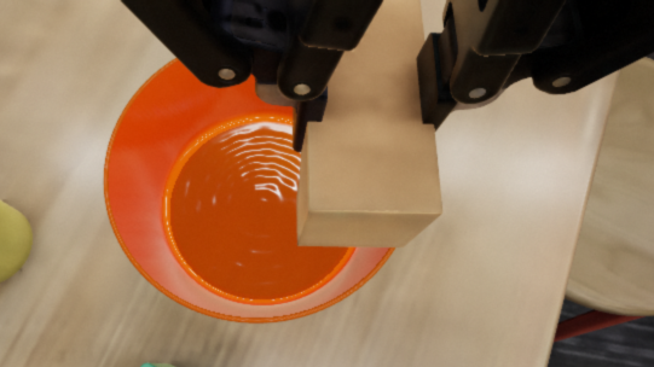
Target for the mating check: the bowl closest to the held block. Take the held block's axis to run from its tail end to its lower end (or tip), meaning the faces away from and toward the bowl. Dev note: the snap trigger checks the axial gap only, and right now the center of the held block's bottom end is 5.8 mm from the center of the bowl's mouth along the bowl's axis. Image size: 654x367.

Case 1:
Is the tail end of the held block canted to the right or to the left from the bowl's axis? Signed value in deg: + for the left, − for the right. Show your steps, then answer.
Lower end at (346, 149)
30 mm back along its center line: (362, 108)
If it were straight, that would be at (357, 107)
The difference has a component of 5.4 px to the right
At about 3.19 px/mm, that's 5.4 / 3.19 = 1.7 mm
Its tail end leans asin(1.7 / 30) = 3° that way, so its lower end points to the left
Answer: -3
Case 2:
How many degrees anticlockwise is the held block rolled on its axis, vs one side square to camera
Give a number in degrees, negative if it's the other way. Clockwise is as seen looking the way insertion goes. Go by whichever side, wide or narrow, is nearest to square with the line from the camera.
22
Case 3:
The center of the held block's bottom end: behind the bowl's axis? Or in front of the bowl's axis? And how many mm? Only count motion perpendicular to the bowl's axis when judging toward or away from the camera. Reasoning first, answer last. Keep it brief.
Lower end at (346, 149), bowl at (259, 164)
Gap along the axis ≈ 5.8 mm
Pushed straight in, it lands at (344, 155)
Its miss has a component of 14.7 px away from the viewer
Scale that way ≈ 2.38 px/mm
Offset = 14.7 / 2.38 = 6.2 mm
Answer: Behind, 6.2 mm
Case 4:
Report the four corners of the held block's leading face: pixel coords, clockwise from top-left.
(295, 60), (389, 63), (403, 248), (296, 246)
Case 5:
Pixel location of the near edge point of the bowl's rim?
(243, 317)
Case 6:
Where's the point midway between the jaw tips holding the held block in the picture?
(353, 128)
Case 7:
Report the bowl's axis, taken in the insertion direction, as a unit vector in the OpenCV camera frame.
[0.01, 0.31, 0.95]
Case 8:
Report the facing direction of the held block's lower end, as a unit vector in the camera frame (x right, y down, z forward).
[-0.04, 0.30, 0.95]
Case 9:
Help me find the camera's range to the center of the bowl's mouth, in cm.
18.9 cm
